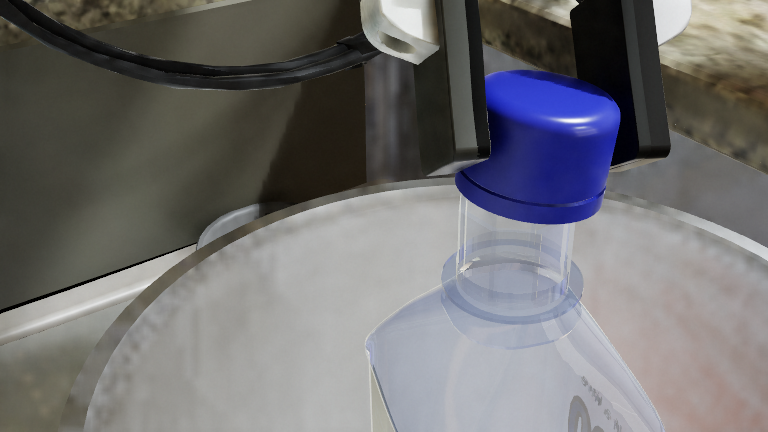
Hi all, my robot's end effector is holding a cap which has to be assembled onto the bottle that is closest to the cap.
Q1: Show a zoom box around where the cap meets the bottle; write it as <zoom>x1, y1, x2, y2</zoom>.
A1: <zoom>430, 40, 650, 260</zoom>
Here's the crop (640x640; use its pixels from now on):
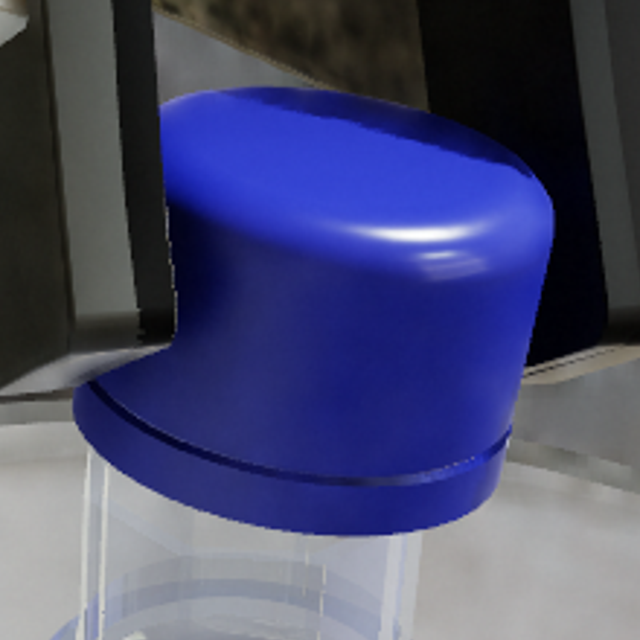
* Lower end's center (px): (285, 429)
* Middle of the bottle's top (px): (253, 470)
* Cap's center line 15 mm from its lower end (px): (321, 242)
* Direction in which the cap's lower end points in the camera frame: [-0.10, 0.87, 0.48]
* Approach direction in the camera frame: [0.02, 0.85, 0.52]
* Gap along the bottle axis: 2.7 mm
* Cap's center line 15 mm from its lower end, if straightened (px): (298, 244)
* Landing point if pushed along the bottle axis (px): (283, 461)
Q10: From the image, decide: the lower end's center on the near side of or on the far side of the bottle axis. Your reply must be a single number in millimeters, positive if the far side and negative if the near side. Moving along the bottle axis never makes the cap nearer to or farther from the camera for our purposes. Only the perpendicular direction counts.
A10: 1.5
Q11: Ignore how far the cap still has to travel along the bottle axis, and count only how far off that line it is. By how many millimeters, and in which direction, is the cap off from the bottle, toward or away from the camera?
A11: 1.5 mm away from the camera
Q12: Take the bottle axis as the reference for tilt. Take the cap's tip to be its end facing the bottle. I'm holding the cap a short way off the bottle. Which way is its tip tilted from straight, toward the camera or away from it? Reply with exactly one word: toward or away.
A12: toward
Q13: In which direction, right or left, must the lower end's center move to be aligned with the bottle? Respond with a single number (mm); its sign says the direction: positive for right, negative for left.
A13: -2.1
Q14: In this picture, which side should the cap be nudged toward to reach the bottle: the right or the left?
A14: It should be nudged toward the left.
